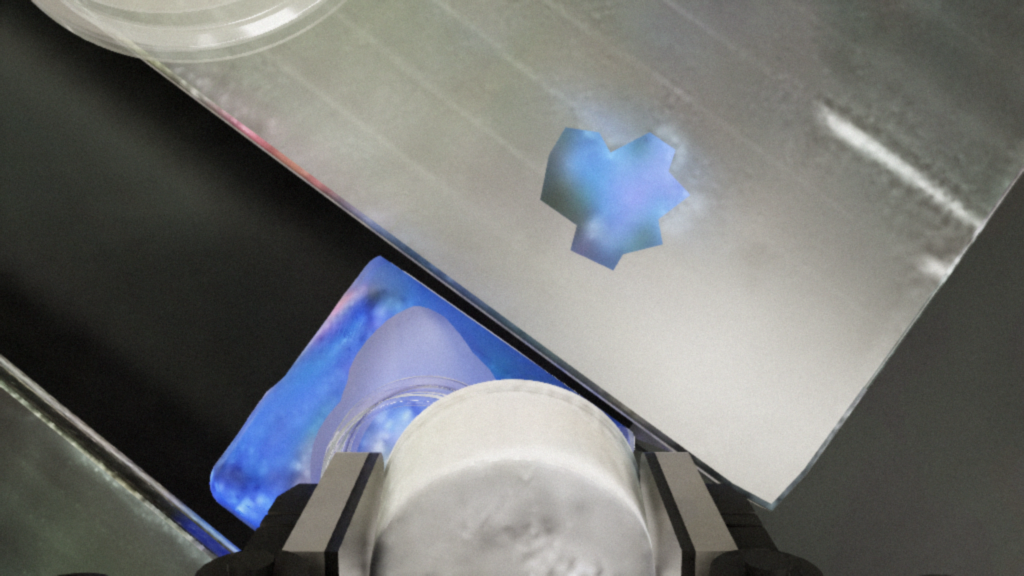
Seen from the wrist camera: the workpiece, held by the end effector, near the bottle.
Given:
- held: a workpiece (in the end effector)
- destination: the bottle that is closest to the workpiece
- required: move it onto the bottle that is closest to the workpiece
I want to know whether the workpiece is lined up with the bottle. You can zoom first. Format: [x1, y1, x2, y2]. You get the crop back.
[290, 16, 850, 576]
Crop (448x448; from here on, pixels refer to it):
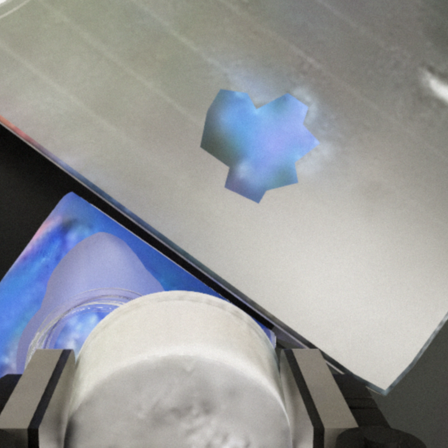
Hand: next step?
Swing the workpiece's back end 24° up in the image, pivoting on its leading end. Move the workpiece 17.0 mm left. Then push it straight on.
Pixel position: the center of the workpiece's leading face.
(177, 385)
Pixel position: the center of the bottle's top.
(100, 378)
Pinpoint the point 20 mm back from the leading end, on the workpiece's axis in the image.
(178, 445)
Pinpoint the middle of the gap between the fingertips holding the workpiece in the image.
(177, 409)
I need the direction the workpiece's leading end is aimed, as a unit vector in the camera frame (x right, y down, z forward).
[-0.01, -0.31, 0.95]
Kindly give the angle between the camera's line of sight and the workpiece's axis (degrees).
30°
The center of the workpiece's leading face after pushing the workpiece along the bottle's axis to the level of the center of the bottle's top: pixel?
(177, 376)
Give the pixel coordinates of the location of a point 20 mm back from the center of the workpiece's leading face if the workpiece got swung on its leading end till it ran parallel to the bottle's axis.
(177, 398)
